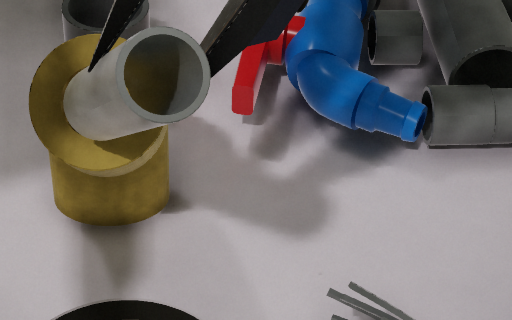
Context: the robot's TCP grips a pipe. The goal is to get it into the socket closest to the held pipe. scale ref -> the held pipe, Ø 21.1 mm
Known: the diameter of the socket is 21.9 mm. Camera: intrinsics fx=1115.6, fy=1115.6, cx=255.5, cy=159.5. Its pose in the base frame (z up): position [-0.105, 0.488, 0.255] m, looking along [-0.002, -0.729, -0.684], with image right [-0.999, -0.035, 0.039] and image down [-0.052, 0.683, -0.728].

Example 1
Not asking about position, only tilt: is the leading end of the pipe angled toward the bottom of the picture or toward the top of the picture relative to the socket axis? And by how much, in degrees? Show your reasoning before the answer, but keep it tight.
Leading end at (100, 103)
50 mm back along its center line: (137, 86)
If it were straight, that would be at (87, 80)
The difference has a component of 5.0 px toward the bottom of the picture
At about 4.16 px/mm, that's 5.0 / 4.16 = 1.2 mm
Its back end leans asin(1.2 / 50) = 1° that way, so its leading end points toward the top of the picture
Answer: 1 degree up

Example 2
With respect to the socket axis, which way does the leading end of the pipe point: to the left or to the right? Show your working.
Leading end at (100, 103)
50 mm back along its center line: (137, 86)
If it were straight, that would be at (87, 80)
The difference has a component of 49.4 px to the right
At about 4.21 px/mm, that's 49.4 / 4.21 = 11.7 mm
Its back end leans asin(11.7 / 50) = 14° that way, so its leading end points to the left
Answer: left

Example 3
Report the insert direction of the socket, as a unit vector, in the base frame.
[0.07, -0.68, -0.73]

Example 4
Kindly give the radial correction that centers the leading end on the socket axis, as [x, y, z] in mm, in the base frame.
[1.6, -1.2, 1.3]

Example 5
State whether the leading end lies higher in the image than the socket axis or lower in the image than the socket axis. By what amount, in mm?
1.8 mm lower
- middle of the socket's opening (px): (98, 101)
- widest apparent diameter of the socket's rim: 75 px
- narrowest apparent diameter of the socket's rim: 74 px
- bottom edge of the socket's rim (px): (97, 139)
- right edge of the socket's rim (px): (135, 102)
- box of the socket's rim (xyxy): [60, 64, 135, 138]
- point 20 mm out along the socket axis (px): (93, 93)
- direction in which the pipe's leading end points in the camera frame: [-0.31, 0.03, 0.95]
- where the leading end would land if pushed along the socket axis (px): (103, 108)
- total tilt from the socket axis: 14 degrees
